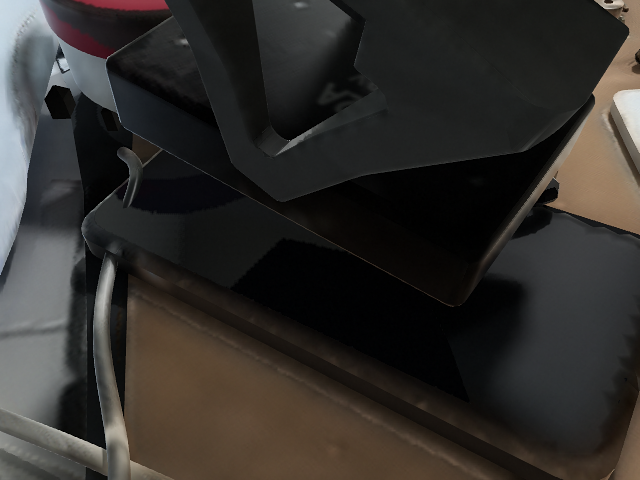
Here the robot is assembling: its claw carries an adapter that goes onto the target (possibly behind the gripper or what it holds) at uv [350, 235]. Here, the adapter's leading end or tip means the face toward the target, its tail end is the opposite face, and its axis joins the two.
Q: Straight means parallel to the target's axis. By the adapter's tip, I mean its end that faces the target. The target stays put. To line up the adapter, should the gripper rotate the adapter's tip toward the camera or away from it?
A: Rotate the tip 7° toward the camera.
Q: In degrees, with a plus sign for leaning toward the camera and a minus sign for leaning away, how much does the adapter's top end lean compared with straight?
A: +7°
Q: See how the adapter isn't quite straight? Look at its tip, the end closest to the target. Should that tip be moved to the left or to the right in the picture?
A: Right
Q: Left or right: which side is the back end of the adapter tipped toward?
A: Right
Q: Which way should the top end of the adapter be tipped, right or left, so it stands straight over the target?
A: It should be tipped left.
